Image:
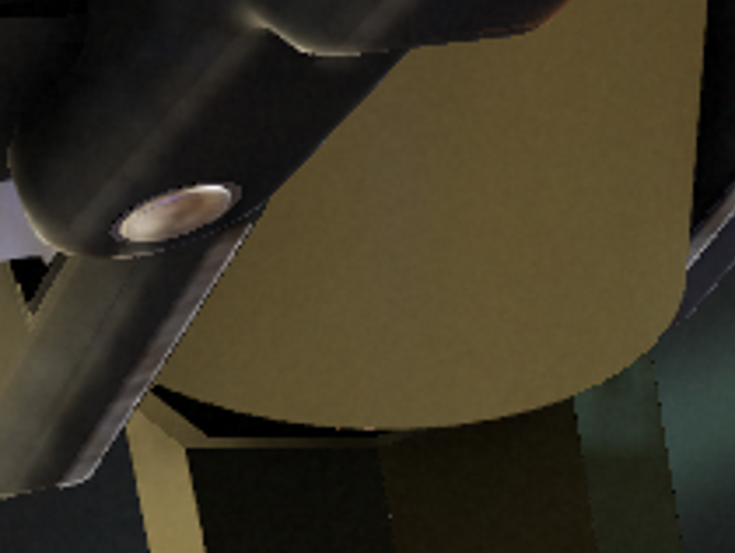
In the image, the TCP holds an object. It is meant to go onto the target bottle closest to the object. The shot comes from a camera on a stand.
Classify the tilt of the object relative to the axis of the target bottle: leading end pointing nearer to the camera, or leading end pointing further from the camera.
Further
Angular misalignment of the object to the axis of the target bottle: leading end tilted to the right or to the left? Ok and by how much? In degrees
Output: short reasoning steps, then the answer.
Leading end at (368, 264)
10 mm back along its center line: (375, 91)
If it were straight, that would be at (335, 76)
The difference has a component of 36.7 px to the right
At about 20.33 px/mm, that's 36.7 / 20.33 = 1.8 mm
Its top leans asin(1.8 / 10) = 10° that way, so its leading end points to the left
=> 10° left
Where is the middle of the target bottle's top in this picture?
(384, 355)
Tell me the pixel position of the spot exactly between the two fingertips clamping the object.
(267, 252)
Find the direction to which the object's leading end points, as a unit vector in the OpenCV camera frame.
[-0.11, 0.85, 0.51]
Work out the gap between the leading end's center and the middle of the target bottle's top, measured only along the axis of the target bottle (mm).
4.6
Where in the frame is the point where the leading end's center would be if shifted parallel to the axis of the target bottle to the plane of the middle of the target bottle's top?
(384, 349)
